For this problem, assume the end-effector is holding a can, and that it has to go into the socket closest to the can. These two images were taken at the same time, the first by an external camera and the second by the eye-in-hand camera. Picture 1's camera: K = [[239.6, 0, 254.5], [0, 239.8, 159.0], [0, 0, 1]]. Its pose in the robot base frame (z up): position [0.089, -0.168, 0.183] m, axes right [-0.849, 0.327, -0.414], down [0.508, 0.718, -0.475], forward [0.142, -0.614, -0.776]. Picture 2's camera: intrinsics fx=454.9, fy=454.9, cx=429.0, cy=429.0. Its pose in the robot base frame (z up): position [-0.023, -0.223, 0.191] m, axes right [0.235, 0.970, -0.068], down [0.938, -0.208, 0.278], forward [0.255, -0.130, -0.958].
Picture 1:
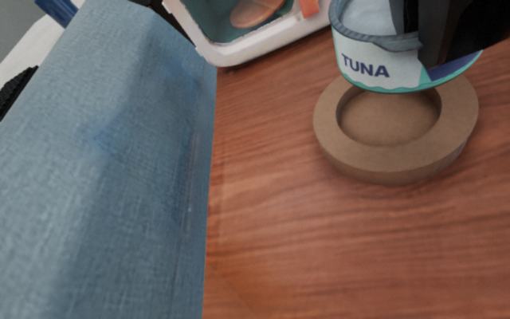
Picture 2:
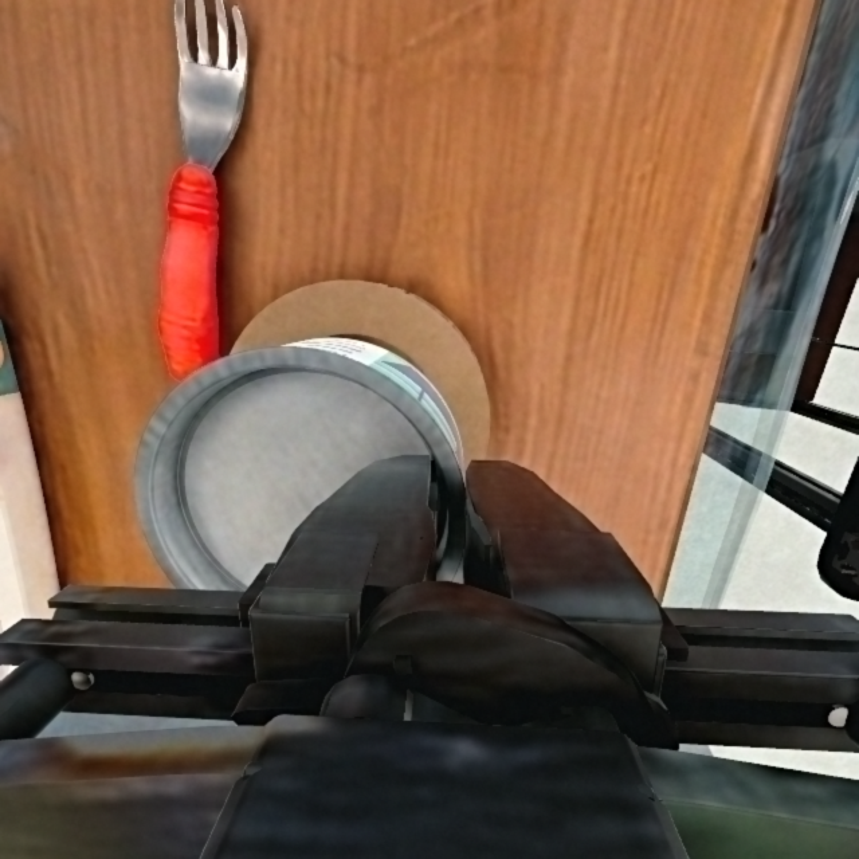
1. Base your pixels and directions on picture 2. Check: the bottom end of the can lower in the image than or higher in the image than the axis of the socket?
Higher

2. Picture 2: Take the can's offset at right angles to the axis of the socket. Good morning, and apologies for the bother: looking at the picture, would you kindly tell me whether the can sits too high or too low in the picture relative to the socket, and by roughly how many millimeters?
Too high, by 5.2 mm

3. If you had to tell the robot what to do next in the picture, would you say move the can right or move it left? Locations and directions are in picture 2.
I'd say move it left.

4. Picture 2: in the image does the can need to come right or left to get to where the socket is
left
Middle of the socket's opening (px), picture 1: [383, 107]
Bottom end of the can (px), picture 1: [402, 48]
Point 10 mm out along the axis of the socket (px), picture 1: [384, 98]
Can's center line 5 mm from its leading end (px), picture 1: [403, 39]
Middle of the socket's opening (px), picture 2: [352, 423]
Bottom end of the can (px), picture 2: [339, 462]
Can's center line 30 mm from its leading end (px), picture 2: [300, 514]
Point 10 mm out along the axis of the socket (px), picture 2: [346, 431]
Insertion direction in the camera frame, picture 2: [0.07, -0.28, 0.96]
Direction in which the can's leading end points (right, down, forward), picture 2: [0.07, -0.28, 0.96]
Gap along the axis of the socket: 56.5 mm
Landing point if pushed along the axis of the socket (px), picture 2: [377, 411]
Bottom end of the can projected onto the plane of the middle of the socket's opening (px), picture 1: [397, 114]
